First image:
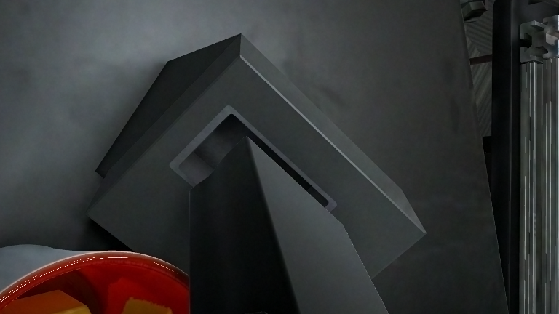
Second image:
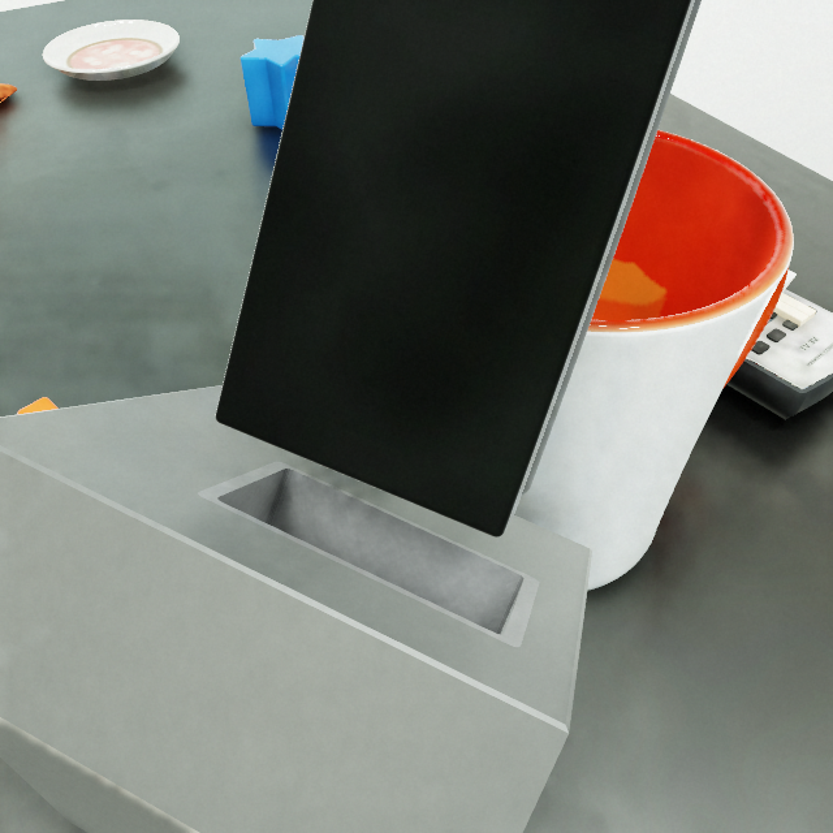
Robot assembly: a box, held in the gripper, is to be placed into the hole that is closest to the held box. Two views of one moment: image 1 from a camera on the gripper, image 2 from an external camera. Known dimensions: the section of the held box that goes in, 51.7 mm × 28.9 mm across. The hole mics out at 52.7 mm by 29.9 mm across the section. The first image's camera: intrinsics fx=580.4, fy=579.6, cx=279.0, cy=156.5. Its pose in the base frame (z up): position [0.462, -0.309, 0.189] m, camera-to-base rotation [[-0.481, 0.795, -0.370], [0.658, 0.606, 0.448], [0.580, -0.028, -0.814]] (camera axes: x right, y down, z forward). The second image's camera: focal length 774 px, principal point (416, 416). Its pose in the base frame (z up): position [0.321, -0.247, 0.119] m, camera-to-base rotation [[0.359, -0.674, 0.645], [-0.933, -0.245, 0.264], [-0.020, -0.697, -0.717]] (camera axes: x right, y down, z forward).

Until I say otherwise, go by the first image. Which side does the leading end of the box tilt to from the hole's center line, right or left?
left
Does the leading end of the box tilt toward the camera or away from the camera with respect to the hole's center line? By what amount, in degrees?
away, 1°
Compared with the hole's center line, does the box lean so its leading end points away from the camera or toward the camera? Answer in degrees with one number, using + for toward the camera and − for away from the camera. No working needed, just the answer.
-1
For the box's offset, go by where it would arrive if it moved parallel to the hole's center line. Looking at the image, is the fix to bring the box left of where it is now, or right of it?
The fix is to bring it left.
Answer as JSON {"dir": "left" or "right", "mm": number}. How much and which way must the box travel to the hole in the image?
{"dir": "left", "mm": 4.5}
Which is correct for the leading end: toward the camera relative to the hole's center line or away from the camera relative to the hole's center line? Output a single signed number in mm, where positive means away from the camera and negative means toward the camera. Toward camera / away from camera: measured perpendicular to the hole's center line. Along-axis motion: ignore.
2.8
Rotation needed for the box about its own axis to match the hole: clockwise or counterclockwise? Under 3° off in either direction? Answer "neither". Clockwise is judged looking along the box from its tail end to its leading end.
neither
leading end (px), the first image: (268, 208)
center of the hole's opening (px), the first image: (254, 185)
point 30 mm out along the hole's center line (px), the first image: (255, 223)
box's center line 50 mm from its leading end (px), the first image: (289, 285)
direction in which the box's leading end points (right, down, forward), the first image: [-0.14, -0.35, 0.93]
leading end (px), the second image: (378, 460)
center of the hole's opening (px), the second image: (380, 540)
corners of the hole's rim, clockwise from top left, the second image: (214, 498), (287, 467), (525, 577), (503, 636)
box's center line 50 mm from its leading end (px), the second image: (464, 175)
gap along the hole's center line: 13.9 mm
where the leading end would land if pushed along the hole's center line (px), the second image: (352, 530)
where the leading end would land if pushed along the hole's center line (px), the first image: (266, 191)
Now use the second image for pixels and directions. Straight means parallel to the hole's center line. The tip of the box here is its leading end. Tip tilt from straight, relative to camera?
4° away from the camera.
